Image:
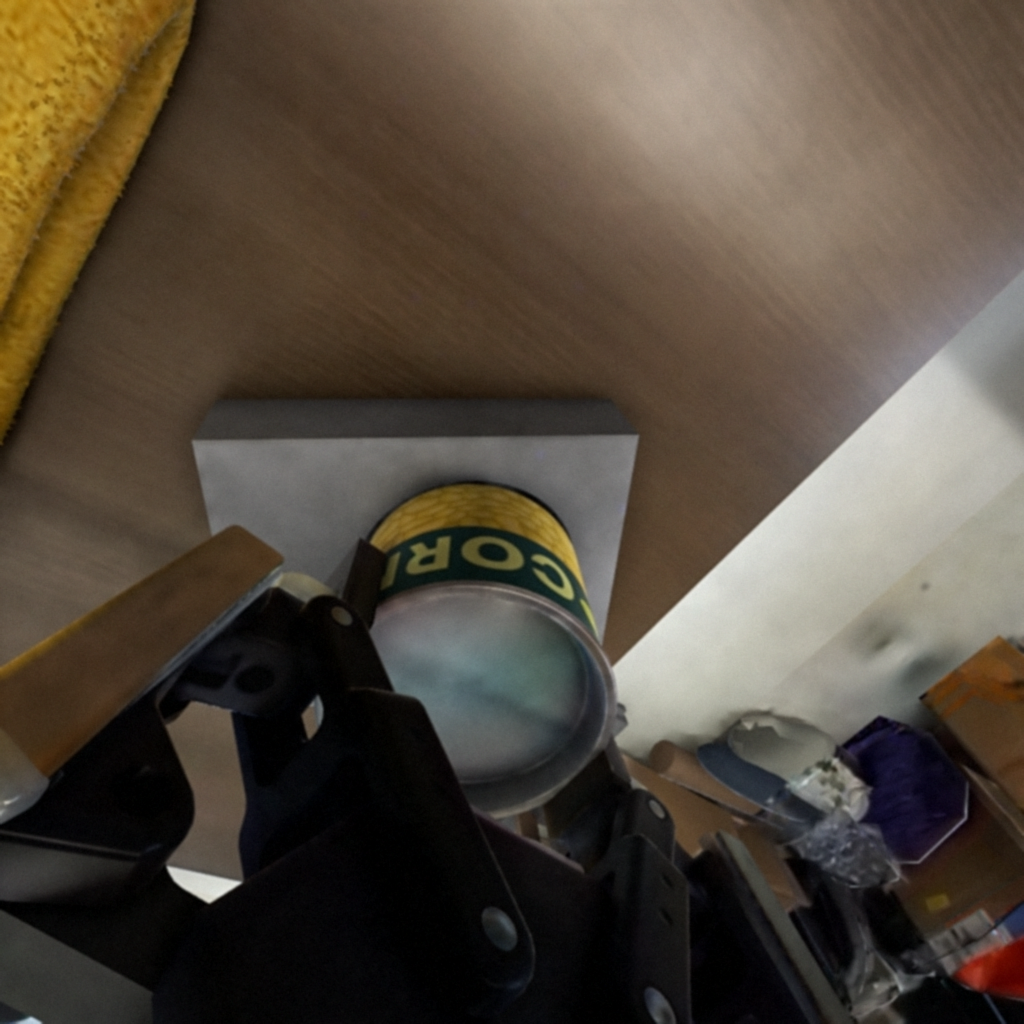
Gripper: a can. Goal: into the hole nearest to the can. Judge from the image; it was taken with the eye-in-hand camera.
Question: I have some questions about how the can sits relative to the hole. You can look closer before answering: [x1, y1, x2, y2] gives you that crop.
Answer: [210, 320, 640, 750]
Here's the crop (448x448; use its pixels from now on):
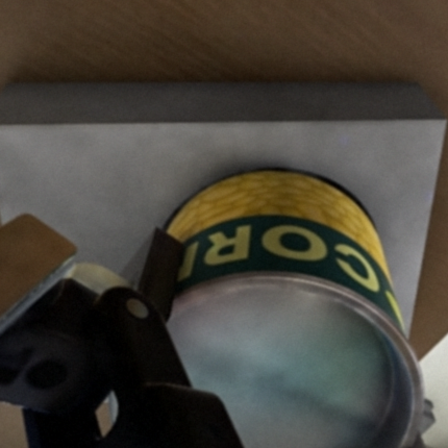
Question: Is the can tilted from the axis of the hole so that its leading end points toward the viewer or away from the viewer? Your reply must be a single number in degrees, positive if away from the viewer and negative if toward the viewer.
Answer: 8.0
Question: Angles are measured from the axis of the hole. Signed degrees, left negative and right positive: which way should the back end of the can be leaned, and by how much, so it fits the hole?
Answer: +6.0°
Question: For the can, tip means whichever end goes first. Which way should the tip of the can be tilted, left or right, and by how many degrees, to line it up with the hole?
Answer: Left, 6.0 degrees
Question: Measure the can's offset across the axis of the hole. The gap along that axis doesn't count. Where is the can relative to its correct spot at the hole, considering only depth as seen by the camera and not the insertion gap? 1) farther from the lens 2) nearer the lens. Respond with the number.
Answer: 2
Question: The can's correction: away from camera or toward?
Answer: Away from the camera.
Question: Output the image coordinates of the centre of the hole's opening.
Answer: [268, 267]
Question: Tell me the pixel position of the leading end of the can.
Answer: [272, 274]
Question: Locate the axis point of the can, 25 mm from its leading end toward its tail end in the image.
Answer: [270, 325]
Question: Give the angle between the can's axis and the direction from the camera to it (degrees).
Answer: 30.7
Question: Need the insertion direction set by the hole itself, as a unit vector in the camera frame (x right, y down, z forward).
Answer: [-0.16, -0.52, 0.84]
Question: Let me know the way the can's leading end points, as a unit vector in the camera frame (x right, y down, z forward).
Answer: [-0.04, -0.41, 0.91]
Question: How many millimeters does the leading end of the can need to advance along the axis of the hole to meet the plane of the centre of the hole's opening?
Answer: 7 mm
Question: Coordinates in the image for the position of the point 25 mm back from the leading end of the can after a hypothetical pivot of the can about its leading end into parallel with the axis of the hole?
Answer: [283, 334]
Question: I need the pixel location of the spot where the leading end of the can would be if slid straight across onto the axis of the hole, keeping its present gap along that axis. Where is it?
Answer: [271, 282]
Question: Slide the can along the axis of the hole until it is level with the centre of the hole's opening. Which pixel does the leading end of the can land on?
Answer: [269, 259]
